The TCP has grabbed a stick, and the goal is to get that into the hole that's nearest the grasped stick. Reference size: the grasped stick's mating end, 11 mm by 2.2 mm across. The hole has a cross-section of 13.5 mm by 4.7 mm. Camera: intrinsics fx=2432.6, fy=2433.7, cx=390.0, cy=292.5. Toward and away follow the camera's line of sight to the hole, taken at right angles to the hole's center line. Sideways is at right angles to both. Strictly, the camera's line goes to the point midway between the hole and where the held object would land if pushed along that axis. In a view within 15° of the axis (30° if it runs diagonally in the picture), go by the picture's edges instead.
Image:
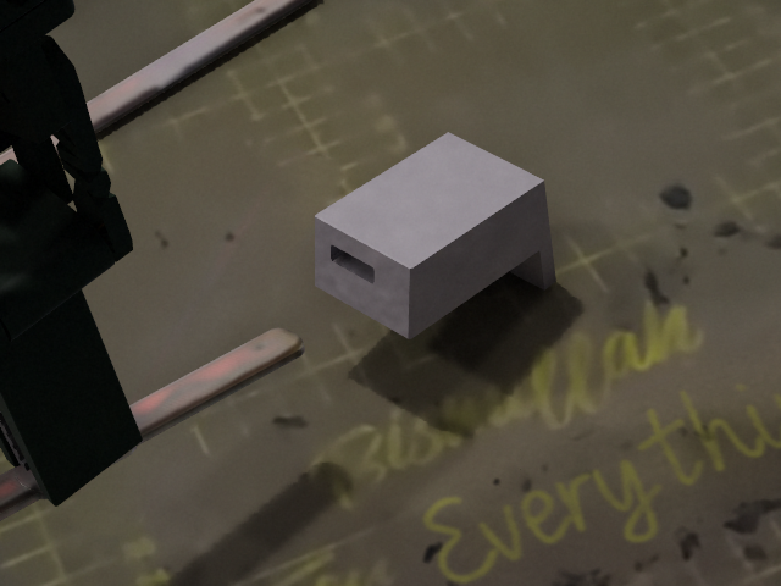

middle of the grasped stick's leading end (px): [297, 336]
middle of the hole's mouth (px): [352, 264]
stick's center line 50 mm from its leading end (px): [112, 437]
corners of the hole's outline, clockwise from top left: [330, 243], [374, 268], [374, 284], [330, 260]
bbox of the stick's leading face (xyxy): [284, 325, 310, 348]
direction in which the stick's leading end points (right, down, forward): [0.77, -0.42, 0.47]
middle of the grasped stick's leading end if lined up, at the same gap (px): [286, 307]
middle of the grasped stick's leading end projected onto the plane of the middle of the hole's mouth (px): [362, 293]
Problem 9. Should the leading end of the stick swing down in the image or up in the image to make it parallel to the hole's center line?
up
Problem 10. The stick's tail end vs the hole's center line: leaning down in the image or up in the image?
up
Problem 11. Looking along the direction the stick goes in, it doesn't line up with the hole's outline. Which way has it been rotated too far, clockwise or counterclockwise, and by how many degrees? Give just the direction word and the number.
counterclockwise 5
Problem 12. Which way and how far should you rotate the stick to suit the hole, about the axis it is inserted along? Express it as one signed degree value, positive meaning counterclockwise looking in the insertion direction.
-5°
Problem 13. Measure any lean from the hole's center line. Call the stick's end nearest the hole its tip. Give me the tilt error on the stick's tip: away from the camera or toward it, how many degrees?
Toward the camera, 8°
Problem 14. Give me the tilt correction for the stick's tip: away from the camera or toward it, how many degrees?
Away from the camera, 8°
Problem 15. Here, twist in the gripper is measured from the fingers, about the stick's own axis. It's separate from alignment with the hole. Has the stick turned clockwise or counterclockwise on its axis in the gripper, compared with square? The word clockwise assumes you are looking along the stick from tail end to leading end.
counterclockwise
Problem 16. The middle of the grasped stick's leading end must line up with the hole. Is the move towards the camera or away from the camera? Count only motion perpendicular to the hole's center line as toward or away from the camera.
towards
